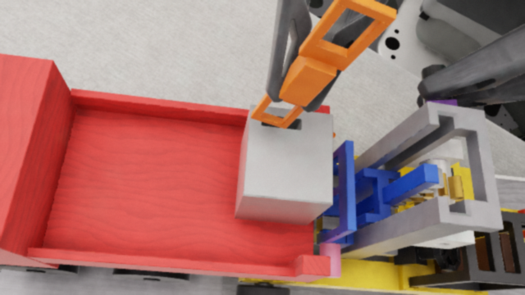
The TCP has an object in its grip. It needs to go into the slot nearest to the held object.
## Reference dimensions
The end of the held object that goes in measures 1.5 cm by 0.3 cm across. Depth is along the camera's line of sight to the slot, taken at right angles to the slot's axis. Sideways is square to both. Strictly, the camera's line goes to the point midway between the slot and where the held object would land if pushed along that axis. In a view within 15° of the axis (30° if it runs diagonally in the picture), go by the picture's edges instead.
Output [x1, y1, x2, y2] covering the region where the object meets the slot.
[210, 0, 360, 150]
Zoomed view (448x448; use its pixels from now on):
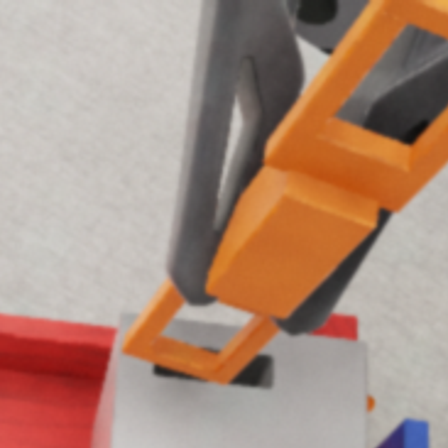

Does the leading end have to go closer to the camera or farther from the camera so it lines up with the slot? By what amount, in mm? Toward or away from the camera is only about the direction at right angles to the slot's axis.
farther, 6 mm

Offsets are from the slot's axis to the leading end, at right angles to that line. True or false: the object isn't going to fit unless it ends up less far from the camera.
False

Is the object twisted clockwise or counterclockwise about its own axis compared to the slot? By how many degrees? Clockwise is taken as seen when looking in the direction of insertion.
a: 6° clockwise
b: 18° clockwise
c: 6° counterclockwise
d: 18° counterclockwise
a

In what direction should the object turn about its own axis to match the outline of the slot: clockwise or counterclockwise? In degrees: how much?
counterclockwise, 6°

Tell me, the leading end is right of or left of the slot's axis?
left

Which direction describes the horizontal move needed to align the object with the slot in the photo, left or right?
Right

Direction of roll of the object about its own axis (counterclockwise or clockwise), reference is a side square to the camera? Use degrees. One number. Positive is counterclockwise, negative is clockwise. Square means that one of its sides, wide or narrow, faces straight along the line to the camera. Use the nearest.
27

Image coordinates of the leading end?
(175, 360)

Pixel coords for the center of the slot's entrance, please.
(213, 365)

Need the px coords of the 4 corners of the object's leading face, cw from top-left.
(124, 334), (229, 367), (225, 387), (120, 353)

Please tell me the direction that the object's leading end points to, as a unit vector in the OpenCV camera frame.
[-0.32, 0.33, 0.89]

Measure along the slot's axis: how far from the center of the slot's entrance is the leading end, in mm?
9 mm

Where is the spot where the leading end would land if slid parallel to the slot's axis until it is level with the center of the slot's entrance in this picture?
(165, 388)
